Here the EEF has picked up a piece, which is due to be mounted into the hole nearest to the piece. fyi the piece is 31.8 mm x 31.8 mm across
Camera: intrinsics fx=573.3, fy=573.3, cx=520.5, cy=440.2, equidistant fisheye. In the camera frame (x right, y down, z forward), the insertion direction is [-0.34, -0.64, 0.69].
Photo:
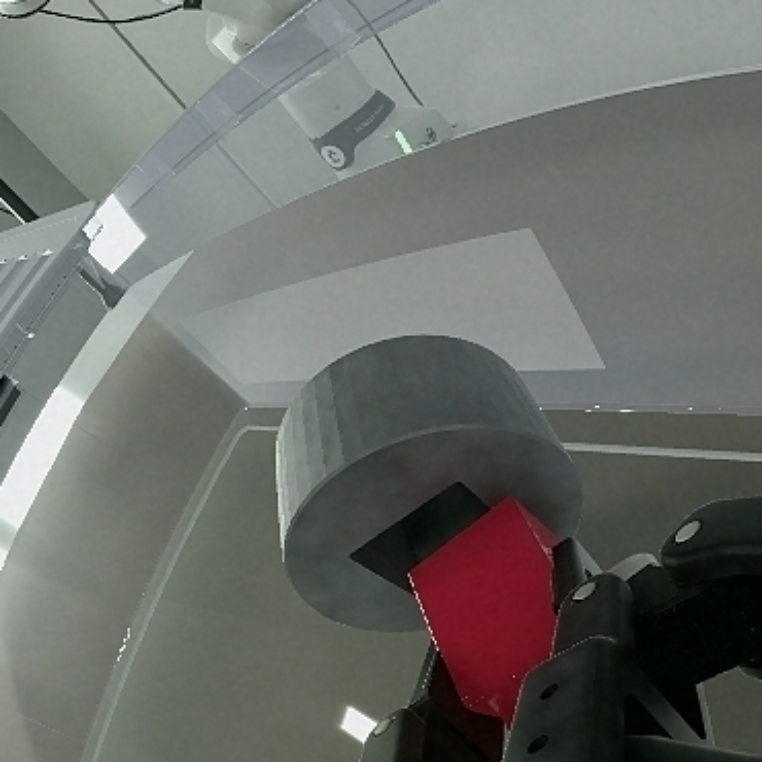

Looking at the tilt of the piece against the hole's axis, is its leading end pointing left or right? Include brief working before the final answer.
Leading end at (491, 559)
30 mm back along its center line: (541, 656)
If it were straight, that would be at (533, 660)
The difference has a component of 9.1 px right
At about 4.47 px/mm, that's 9.1 / 4.47 = 2.0 mm
Its tail end leans asin(2.0 / 30) = 4° that way, so its leading end points left
=> left

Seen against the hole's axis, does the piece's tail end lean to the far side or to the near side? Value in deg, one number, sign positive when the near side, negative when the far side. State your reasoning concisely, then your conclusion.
If it were straight, the piece would be seen about 56° from end-on
It's seen about 56° from end-on
Its tail end leans 56 - 56 = 0°
=> 0

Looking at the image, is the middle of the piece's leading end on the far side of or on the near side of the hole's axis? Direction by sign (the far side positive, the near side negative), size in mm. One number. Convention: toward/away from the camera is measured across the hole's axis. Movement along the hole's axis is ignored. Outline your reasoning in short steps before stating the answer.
Leading end at (491, 559), hole at (440, 549)
Gap along the axis ≈ 4.0 mm
Pushed straight in, it lands at (486, 547)
Its miss has a component of 14.1 px to the far side
Scale that way ≈ 2.34 px/mm
Offset = 14.1 / 2.34 = 6.0 mm
=> +6.0

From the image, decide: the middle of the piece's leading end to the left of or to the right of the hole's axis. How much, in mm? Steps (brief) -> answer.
Leading end at (491, 559), hole at (440, 549)
Gap along the axis ≈ 4.0 mm
Pushed straight in, it lands at (486, 547)
Its miss has a component of 42.9 px right
Scale that way ≈ 3.96 px/mm
Offset = 42.9 / 3.96 = 10.8 mm
=> right, 10.8 mm

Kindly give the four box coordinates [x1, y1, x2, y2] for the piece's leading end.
[405, 494, 566, 611]

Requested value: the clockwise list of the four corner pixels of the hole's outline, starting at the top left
(346, 556), (458, 479), (526, 540), (427, 603)

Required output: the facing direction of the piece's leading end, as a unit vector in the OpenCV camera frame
[-0.40, -0.61, 0.68]
